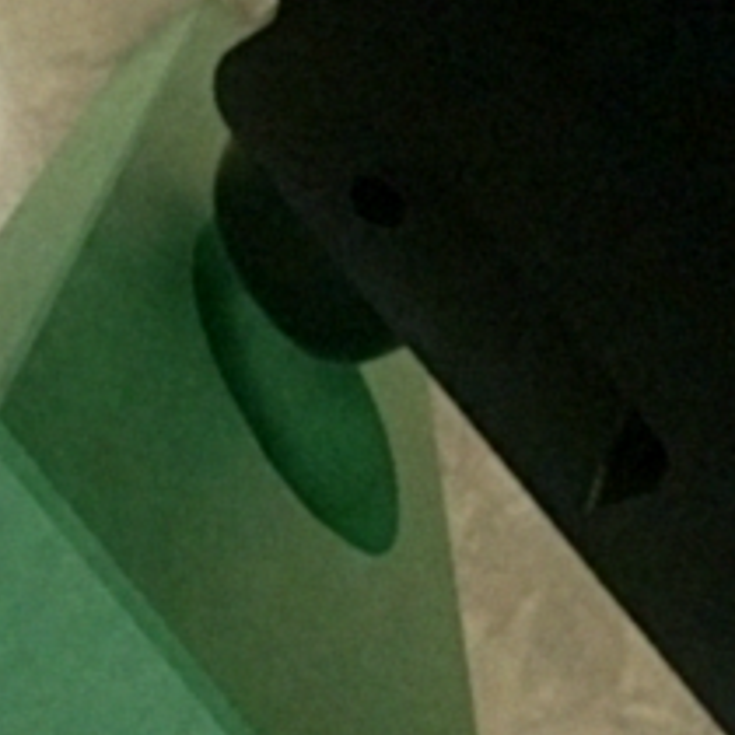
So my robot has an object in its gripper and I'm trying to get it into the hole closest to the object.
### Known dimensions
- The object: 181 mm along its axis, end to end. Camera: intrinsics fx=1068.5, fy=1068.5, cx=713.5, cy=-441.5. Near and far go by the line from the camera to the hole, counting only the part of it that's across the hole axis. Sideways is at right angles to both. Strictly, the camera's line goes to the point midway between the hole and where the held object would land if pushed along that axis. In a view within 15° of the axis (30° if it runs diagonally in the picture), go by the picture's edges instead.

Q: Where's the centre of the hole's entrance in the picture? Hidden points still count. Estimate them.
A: (298, 369)
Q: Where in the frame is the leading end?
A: (267, 268)
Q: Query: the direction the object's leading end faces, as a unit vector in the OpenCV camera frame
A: [-0.76, 0.59, -0.28]
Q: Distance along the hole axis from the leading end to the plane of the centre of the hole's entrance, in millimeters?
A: 2.1 mm
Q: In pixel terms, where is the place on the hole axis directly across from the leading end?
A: (317, 351)
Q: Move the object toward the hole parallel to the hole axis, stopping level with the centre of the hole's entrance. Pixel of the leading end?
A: (248, 285)
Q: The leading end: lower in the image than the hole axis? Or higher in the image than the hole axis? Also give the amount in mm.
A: higher, 8.8 mm
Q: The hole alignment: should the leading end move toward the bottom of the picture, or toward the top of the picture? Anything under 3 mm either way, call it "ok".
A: down
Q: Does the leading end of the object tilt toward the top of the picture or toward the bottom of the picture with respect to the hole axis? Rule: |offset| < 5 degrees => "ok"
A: ok
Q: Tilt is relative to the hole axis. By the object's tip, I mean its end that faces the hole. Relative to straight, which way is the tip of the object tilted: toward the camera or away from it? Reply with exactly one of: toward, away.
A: away
